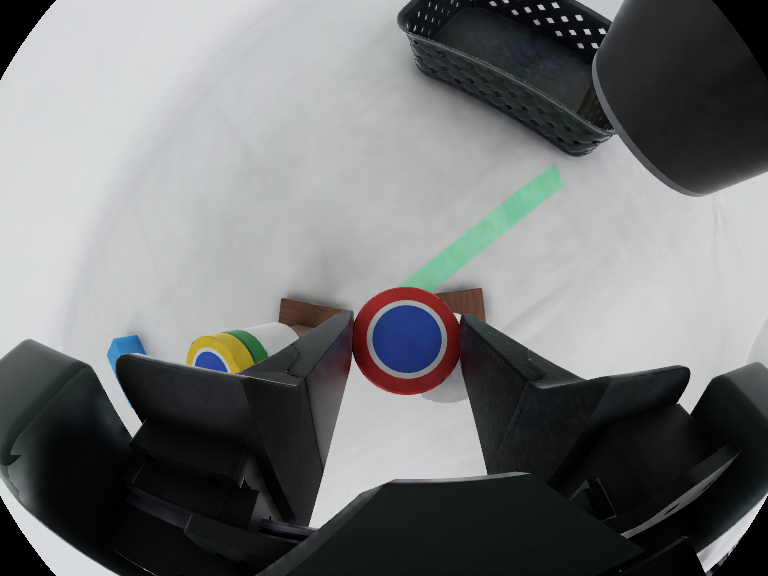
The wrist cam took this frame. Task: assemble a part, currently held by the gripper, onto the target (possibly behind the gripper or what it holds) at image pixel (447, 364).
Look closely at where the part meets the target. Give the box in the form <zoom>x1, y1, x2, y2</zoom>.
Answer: <zoom>240, 150, 510, 420</zoom>
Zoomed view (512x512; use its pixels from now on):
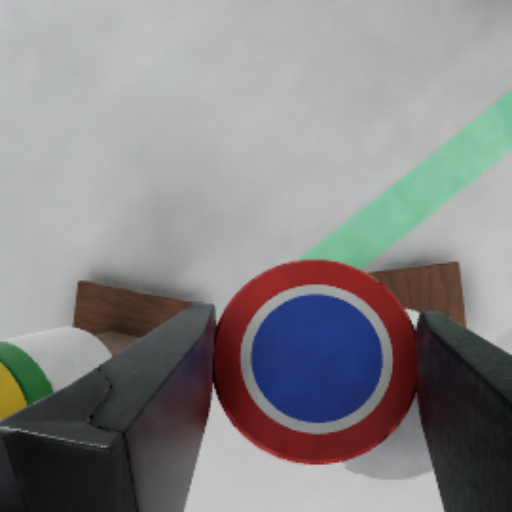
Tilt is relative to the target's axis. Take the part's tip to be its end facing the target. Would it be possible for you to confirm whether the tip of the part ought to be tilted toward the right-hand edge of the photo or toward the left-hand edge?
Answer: It ought to be tilted toward the right-hand edge.
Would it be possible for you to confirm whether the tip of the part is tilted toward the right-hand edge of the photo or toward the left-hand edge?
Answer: It is tilted toward the left-hand edge.
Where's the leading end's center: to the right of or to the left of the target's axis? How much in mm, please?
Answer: left, 17.5 mm
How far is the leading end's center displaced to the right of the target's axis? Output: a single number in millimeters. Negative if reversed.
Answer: -17.5
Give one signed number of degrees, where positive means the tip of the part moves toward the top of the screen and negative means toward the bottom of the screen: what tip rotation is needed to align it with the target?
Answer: 22.7
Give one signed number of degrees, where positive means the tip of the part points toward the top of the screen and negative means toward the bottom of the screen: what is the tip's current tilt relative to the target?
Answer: -22.7
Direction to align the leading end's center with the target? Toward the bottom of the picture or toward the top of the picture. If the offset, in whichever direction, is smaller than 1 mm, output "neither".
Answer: down
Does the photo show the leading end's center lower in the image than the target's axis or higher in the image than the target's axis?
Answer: higher
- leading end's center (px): (312, 370)
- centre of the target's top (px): (393, 406)
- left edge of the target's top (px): (309, 404)
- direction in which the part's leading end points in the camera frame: [-0.01, 0.38, 0.93]
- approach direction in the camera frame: [0.20, -0.01, 0.98]
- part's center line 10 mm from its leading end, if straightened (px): (305, 380)
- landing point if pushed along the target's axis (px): (320, 357)
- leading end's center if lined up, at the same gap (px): (393, 425)
